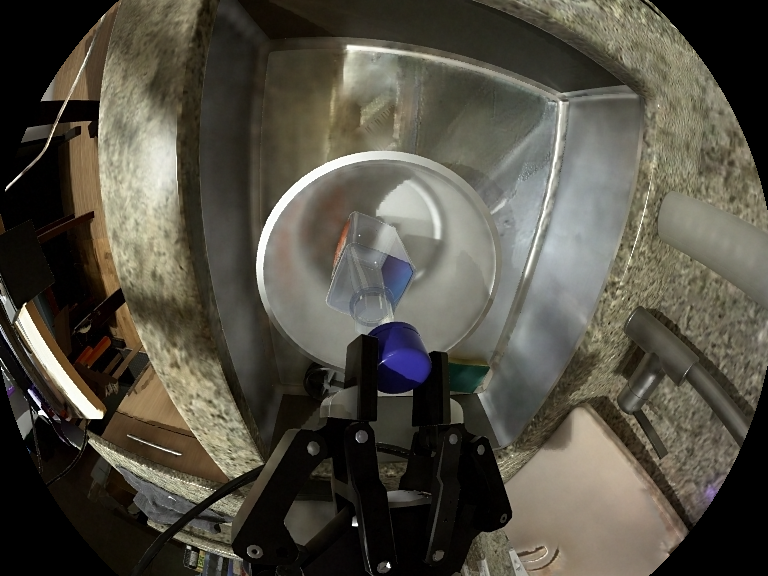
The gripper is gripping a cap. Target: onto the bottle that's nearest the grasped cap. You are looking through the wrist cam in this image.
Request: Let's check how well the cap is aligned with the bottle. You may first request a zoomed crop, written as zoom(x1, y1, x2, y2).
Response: zoom(290, 230, 460, 400)
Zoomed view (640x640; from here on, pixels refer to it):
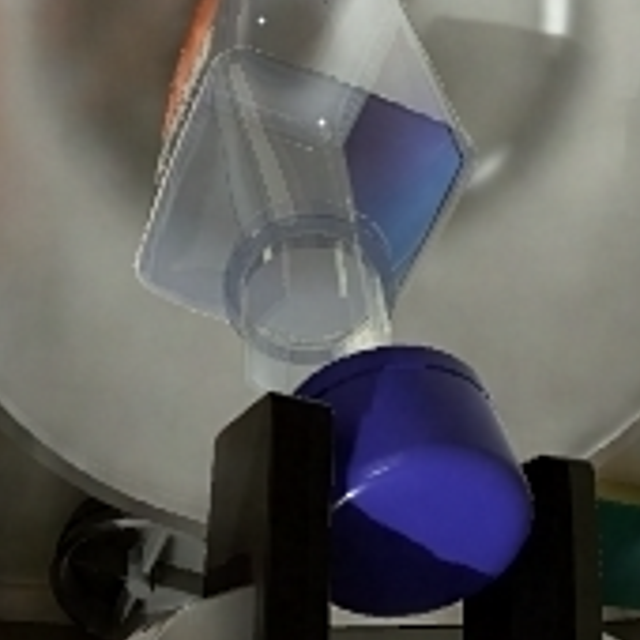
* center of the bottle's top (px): (316, 356)
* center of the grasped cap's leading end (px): (382, 435)
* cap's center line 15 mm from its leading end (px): (408, 511)
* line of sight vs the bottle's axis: 36°
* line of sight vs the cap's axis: 44°
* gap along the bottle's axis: 30 mm
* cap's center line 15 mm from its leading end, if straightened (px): (395, 510)
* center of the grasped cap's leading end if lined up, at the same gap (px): (328, 476)
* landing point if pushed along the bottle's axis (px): (362, 318)

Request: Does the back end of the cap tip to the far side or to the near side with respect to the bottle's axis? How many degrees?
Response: 3° to the far side

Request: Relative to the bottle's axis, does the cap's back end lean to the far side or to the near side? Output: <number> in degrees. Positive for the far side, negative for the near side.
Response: +3

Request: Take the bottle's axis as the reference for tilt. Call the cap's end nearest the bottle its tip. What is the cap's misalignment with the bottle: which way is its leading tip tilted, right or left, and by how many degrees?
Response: Left, 6 degrees

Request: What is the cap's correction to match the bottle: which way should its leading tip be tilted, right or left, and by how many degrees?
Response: Right, 6 degrees

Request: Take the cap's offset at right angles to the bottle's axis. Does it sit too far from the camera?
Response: No.

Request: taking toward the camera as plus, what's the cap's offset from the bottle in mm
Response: +6 mm

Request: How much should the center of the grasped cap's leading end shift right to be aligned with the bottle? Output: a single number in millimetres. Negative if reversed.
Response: -8
